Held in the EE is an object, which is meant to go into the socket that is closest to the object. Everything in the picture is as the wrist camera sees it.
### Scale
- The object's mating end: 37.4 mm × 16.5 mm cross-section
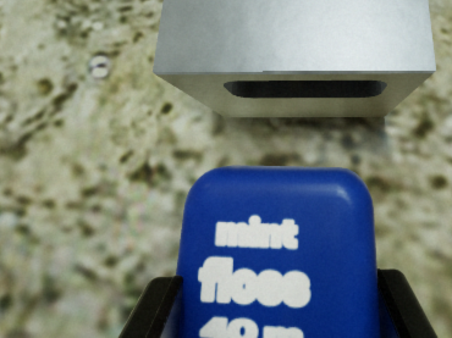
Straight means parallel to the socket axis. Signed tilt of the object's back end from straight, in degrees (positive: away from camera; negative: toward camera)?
+4°

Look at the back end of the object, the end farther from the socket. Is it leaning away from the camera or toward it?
Away

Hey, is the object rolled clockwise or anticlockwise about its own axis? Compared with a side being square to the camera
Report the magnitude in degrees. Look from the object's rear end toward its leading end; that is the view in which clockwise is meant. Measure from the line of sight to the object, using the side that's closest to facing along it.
10° anticlockwise

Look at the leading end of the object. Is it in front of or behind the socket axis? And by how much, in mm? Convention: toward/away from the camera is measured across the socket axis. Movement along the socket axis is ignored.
18 mm in front

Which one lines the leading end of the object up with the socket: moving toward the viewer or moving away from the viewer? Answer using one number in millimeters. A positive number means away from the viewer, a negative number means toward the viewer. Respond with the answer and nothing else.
18

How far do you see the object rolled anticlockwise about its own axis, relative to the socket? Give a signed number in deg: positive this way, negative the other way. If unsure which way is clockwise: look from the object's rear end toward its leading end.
5

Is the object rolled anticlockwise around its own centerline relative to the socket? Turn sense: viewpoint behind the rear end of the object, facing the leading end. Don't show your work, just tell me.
yes

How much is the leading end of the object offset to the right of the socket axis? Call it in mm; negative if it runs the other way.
-5

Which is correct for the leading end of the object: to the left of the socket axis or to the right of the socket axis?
left
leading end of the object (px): [282, 167]
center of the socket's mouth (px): [305, 90]
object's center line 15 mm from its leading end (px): [279, 247]
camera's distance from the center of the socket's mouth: 10.0 cm
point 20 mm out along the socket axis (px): [305, 167]
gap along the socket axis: 20 mm
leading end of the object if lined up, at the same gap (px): [305, 168]
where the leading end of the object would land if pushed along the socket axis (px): [285, 72]
